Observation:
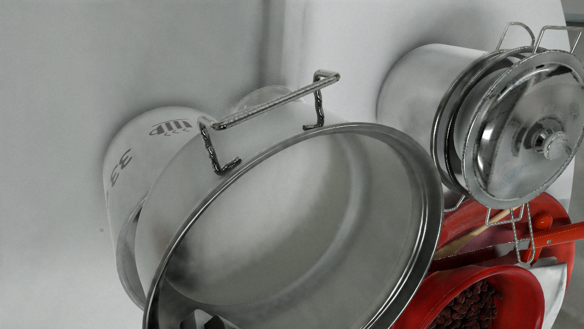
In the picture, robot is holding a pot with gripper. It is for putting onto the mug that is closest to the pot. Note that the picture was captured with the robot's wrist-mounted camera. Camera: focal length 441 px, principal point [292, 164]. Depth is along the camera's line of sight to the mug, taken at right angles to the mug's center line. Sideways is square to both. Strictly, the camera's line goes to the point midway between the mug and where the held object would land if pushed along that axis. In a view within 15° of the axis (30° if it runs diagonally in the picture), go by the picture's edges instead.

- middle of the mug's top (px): [215, 248]
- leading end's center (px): [260, 216]
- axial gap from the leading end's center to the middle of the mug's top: 31.3 mm
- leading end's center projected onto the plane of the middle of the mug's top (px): [235, 184]
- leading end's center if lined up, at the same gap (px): [236, 290]
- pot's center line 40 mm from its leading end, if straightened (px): [309, 279]
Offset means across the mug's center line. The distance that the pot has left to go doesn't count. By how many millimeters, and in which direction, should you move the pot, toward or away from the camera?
21.9 mm away from the camera
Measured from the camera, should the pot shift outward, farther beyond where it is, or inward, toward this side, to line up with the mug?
Outward
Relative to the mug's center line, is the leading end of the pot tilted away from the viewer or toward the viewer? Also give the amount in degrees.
toward, 9 deg
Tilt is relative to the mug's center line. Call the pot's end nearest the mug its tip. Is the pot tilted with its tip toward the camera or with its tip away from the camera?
It's tilted 9° with its tip toward the camera.
